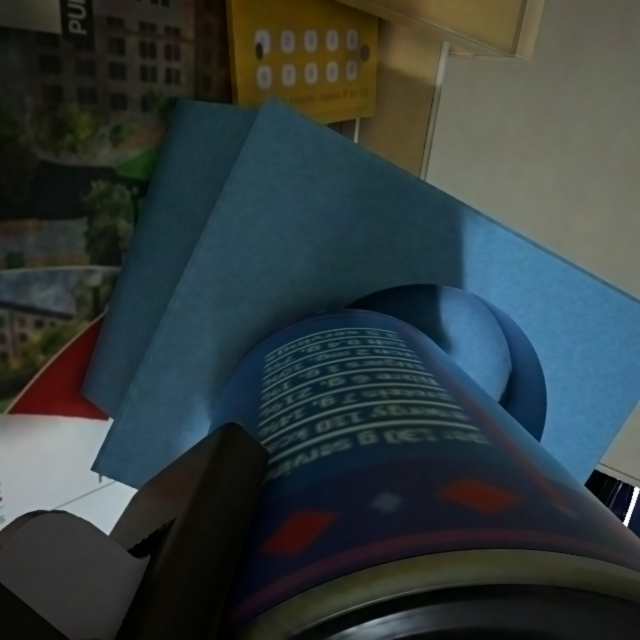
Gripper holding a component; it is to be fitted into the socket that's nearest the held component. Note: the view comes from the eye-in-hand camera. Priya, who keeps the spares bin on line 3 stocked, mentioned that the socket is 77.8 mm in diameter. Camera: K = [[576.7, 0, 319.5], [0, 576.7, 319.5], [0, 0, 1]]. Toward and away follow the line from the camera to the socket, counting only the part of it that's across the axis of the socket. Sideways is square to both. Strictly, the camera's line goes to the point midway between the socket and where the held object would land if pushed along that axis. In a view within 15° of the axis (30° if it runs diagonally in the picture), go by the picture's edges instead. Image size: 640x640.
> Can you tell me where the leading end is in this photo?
x=342, y=433
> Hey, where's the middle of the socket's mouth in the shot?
x=415, y=417
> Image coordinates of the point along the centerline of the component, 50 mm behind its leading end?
x=369, y=533
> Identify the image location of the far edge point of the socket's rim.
x=459, y=525
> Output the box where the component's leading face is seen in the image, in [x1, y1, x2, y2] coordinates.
[213, 308, 467, 547]
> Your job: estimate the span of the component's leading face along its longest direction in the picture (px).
255 px
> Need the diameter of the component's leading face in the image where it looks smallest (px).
237 px
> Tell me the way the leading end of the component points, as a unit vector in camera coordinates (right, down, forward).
[-0.07, -0.21, 0.97]
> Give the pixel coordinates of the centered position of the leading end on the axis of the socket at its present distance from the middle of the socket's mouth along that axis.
x=416, y=418
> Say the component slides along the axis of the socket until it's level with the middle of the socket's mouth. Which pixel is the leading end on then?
x=342, y=431
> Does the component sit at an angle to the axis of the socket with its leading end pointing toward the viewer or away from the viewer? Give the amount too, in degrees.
Away, 1°
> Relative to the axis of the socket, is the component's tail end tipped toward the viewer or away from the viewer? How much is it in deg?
Toward, 1°
